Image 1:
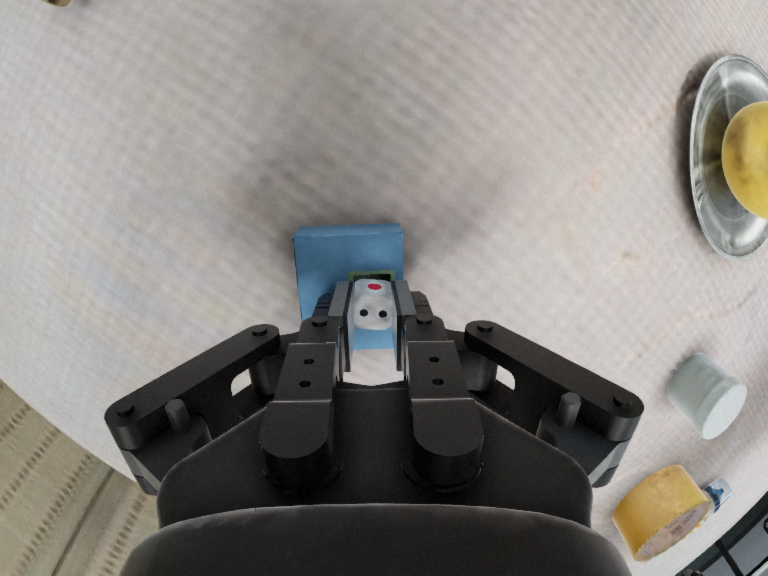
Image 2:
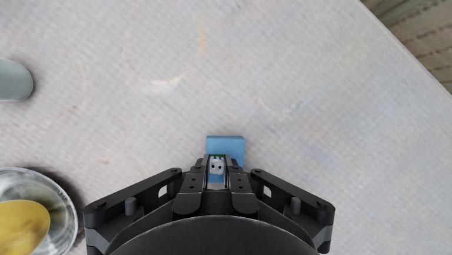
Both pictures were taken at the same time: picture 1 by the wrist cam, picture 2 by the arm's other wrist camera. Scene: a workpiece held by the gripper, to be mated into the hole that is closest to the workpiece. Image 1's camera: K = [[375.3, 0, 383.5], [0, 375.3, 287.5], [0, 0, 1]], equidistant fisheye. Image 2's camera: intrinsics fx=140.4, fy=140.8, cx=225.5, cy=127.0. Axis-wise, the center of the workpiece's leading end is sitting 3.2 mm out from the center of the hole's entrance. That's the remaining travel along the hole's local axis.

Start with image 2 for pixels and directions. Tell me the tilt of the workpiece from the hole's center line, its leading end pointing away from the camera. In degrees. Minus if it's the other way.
5.5
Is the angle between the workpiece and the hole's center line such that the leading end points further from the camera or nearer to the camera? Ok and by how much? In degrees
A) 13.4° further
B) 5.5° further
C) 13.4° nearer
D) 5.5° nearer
B
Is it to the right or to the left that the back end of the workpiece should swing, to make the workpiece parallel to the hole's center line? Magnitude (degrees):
0.0°
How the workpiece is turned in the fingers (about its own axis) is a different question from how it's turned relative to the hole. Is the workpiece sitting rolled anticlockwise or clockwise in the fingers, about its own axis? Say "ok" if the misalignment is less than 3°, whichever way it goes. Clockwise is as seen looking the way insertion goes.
clockwise
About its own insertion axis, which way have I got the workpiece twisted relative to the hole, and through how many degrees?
Clockwise, through 6.4 degrees.
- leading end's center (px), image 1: [372, 295]
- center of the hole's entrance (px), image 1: [372, 292]
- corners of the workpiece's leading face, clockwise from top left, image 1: [355, 277], [393, 279], [389, 312], [353, 310]
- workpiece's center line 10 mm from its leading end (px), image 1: [373, 306]
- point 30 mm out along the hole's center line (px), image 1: [373, 323]
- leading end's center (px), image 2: [216, 163]
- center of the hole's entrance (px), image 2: [216, 162]
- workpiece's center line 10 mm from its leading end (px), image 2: [216, 165]
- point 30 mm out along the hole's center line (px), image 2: [216, 173]
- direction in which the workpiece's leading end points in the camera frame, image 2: [-0.05, -0.02, 1.00]
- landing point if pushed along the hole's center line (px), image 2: [216, 162]
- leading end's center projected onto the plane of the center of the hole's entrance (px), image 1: [372, 292]
